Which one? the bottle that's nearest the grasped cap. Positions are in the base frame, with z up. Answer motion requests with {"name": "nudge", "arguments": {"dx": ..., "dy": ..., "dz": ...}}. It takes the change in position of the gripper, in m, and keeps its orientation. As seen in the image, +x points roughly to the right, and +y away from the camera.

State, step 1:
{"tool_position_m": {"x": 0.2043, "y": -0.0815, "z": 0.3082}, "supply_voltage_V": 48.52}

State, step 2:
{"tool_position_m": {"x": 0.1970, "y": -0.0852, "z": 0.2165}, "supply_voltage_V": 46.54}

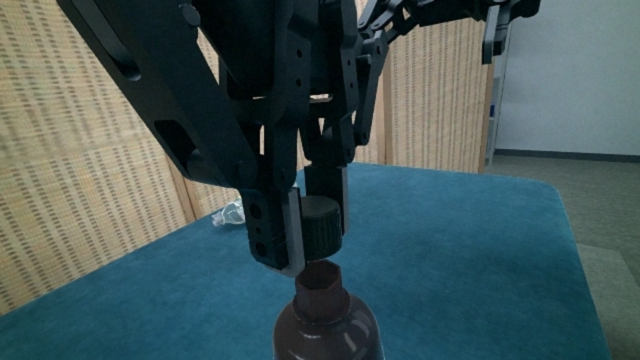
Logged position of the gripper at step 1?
{"x": 0.2043, "y": -0.0815, "z": 0.3082}
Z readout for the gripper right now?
0.2165
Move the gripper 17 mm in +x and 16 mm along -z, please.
{"name": "nudge", "arguments": {"dx": 0.0170, "dy": 0.0000, "dz": -0.0160}}
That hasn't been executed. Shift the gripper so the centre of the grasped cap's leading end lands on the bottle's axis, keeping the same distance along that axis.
{"name": "nudge", "arguments": {"dx": 0.0019, "dy": 0.0013, "dz": 0.0000}}
